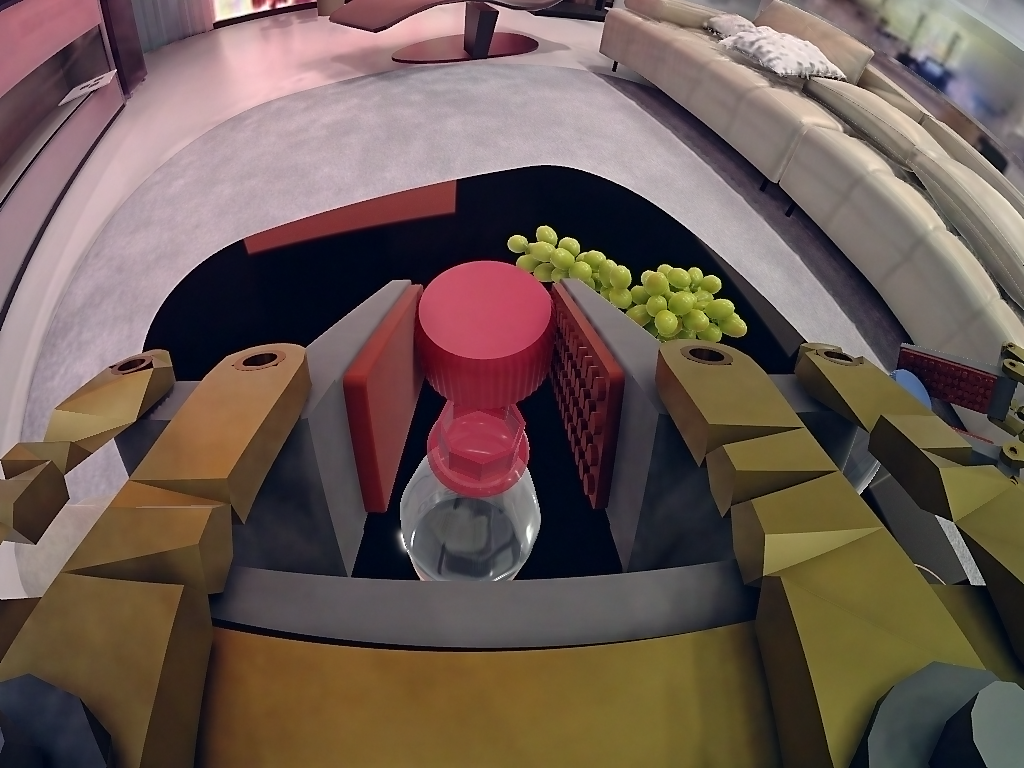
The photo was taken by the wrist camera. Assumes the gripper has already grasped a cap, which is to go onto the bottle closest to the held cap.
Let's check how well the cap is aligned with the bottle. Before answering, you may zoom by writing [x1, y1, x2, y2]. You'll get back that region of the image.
[350, 240, 590, 480]
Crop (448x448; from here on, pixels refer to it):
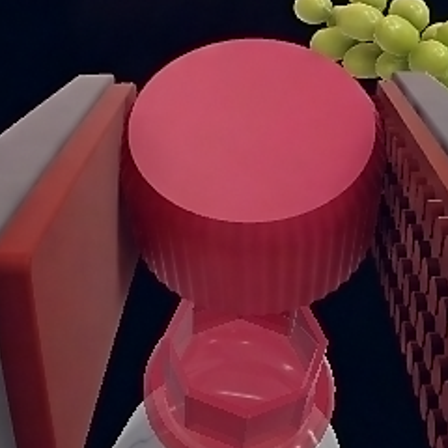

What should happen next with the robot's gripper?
Swing the cap's upper end 5 degrees right, pivoting on its lower end. Move the cap 1 mm right and 3 mm to the near side. Then guide it straight on.
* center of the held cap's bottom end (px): (253,209)
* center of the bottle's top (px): (245,341)
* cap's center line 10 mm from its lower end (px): (252,157)
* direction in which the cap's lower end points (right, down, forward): [-0.03, 0.54, 0.84]
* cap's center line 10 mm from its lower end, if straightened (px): (260,156)
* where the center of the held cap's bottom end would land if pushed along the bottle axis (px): (240,325)
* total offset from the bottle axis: 3 mm
